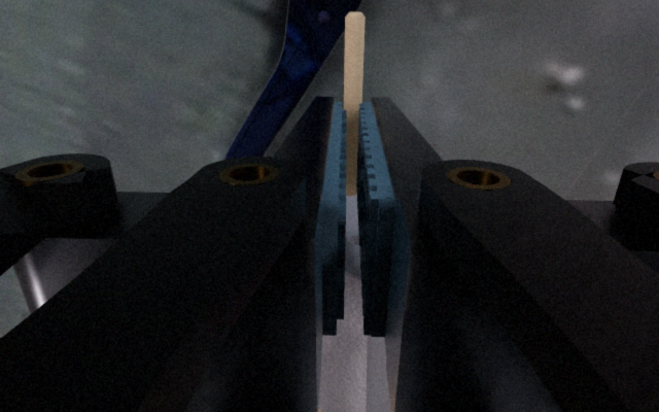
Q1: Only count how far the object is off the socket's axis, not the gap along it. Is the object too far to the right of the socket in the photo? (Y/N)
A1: N

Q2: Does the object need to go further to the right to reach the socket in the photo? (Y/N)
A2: Y

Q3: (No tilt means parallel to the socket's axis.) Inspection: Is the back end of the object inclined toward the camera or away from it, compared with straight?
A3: The back end is inclined 5° toward the camera.
